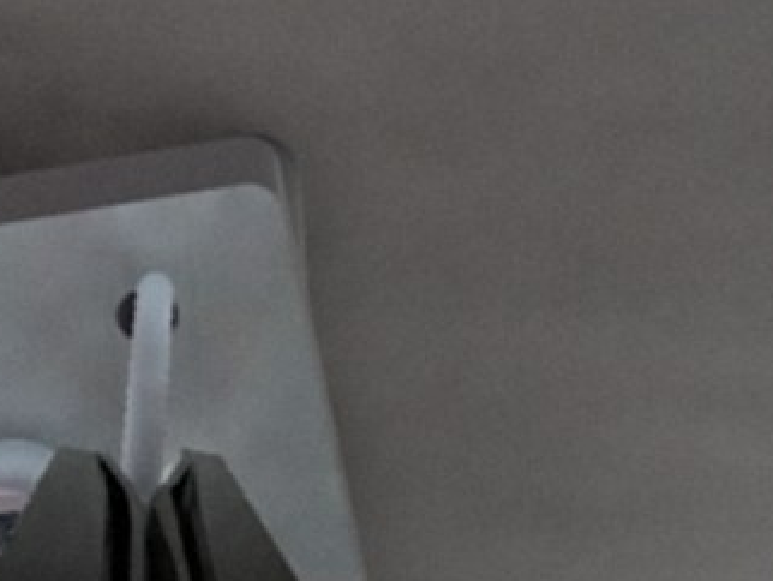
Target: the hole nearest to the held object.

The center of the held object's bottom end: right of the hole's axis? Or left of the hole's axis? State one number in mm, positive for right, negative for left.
0.6
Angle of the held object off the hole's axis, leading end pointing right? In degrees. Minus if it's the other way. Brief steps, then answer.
Leading end at [155, 285]
20 mm back along its center line: [145, 419]
If it were straight, that would be at [148, 418]
The difference has a component of 3.0 px left
At about 11.8 px/mm, that's 3.0 / 11.8 = 0.3 mm
Its back end leans asin(0.3 / 20) = 1° that way, so its leading end points right
=> 1
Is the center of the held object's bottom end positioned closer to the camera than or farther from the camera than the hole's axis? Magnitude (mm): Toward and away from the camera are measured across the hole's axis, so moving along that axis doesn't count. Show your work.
Leading end at [155, 285], hole at [147, 315]
Gap along the axis ≈ 2.3 mm
Pushed straight in, it lands at [156, 272]
Its miss has a component of 43.8 px closer to the camera
Scale that way ≈ 9.03 px/mm
Offset = 43.8 / 9.03 = 4.9 mm
=> 4.9 mm closer
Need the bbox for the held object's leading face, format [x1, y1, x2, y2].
[136, 269, 174, 301]
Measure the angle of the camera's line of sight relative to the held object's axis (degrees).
34
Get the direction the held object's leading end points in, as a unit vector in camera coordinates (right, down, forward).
[-0.03, -0.35, 0.94]
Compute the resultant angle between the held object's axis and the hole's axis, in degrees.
1
